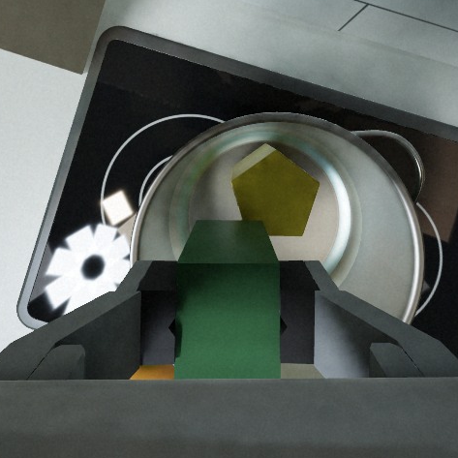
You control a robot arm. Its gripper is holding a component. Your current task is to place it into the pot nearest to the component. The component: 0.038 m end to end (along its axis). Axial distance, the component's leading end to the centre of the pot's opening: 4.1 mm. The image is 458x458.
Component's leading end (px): (229, 268)
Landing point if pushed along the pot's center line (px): (229, 263)

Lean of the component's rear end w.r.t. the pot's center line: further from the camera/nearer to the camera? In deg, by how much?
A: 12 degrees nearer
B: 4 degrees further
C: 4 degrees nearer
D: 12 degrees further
C
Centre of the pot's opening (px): (277, 260)
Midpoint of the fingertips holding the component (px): (228, 281)
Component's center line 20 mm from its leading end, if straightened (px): (227, 304)
